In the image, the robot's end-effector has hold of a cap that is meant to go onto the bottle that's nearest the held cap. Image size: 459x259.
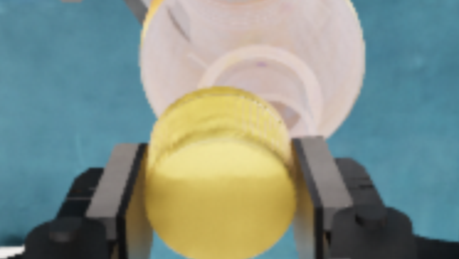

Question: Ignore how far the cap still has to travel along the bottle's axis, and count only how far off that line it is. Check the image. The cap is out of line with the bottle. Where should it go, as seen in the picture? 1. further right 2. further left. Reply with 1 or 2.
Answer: 1

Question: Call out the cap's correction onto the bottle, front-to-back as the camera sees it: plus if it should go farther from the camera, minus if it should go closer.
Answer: +3 mm
